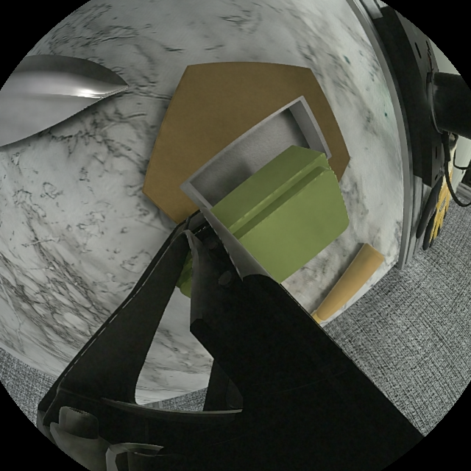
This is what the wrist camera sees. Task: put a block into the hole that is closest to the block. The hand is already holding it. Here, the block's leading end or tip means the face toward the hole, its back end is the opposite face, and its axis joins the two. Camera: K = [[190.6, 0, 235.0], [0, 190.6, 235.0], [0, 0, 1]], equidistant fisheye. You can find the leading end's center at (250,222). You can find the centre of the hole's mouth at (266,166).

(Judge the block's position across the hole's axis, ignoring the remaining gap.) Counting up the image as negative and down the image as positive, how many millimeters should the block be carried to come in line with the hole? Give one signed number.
-20.0 mm

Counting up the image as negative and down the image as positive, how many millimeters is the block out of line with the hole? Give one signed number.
+20.0 mm

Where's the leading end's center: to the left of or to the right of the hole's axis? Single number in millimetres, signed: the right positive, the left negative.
-11.7

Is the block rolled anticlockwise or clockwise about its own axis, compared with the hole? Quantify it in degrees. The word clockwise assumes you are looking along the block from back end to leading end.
0°

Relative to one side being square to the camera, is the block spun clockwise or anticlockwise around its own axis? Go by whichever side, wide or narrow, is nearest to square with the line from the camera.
anticlockwise

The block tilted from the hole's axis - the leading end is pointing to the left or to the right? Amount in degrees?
0°
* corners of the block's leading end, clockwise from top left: (166,247), (292,144), (320,202), (216,283)
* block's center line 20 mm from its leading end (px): (271,250)
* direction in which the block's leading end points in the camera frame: [-0.27, -0.51, 0.81]
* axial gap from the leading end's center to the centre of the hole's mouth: 14.0 mm
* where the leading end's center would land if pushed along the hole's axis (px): (240,208)
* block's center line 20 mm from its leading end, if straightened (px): (270,250)
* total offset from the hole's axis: 23.2 mm
